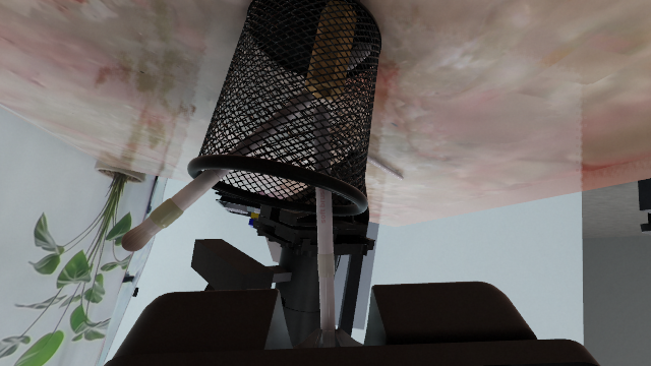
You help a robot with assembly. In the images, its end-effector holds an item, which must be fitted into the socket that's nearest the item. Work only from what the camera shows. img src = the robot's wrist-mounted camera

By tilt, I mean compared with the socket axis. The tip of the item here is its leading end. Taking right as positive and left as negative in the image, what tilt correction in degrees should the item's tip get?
14°
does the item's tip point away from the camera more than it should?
no
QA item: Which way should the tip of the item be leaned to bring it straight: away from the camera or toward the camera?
The tip should be leaned 14° away from the camera.
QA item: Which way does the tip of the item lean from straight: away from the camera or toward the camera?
The tip leans 14° toward the camera.
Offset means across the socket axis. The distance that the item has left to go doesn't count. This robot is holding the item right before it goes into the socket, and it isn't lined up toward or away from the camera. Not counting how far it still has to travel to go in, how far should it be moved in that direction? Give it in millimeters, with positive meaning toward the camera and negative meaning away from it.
-1.8 mm
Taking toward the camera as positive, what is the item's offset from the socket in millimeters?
1.8 mm
